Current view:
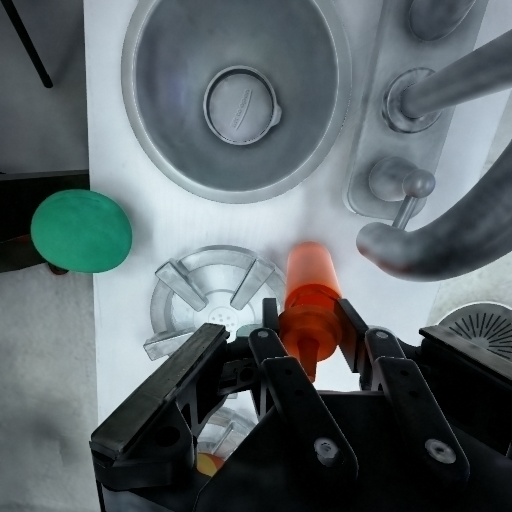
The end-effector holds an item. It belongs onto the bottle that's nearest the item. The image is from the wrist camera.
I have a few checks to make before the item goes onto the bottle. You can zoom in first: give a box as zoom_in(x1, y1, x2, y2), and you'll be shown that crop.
zoom_in(240, 280, 380, 420)
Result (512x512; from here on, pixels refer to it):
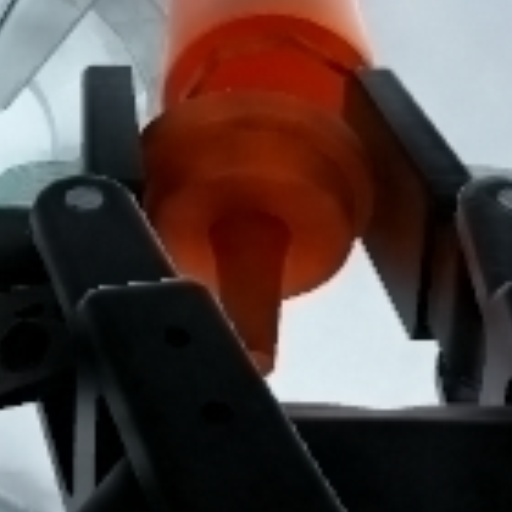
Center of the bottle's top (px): (271, 122)
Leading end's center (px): (246, 175)
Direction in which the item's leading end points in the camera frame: [0.07, -0.54, 0.84]
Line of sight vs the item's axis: 46.6°
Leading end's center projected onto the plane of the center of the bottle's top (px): (237, 126)

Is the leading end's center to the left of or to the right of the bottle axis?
Left

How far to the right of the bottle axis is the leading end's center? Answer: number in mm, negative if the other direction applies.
-5.3

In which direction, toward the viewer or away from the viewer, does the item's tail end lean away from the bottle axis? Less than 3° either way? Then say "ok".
Away

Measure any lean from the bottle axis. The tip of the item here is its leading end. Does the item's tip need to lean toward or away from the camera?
It needs to lean away from the camera.

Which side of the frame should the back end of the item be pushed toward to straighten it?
Right

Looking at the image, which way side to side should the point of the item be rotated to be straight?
Left
